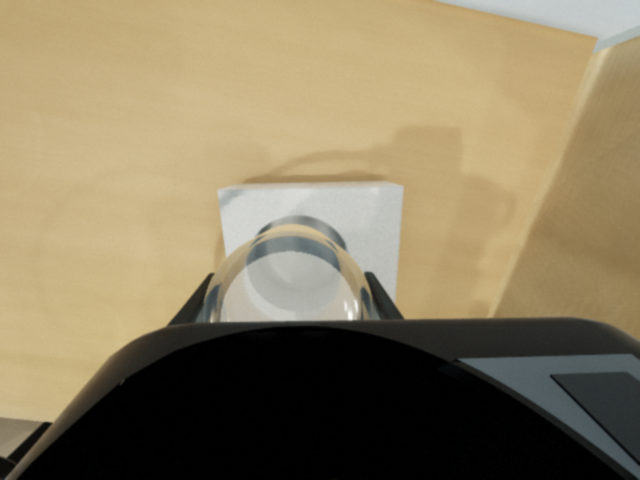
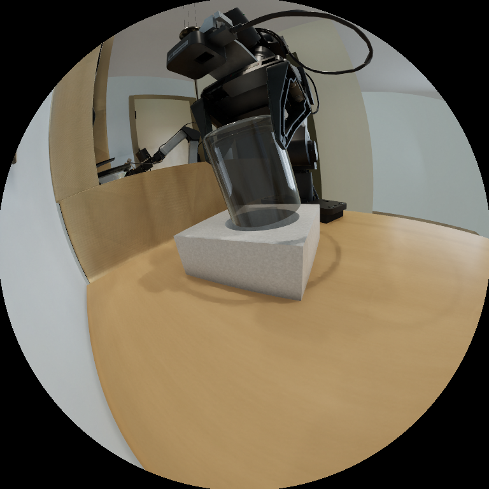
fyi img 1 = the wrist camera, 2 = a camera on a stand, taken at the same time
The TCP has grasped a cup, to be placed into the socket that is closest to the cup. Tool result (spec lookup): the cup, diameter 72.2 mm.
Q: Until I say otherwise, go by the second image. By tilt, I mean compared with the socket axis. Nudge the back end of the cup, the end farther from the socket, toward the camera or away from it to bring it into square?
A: Away from it
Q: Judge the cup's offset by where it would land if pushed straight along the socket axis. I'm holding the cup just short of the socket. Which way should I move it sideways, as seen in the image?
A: Left.
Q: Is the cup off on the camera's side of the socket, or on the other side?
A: the other side
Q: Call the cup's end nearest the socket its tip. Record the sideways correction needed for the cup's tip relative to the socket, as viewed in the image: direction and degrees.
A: Left, 9°
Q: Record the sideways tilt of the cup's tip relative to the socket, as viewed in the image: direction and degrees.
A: Right, 9°
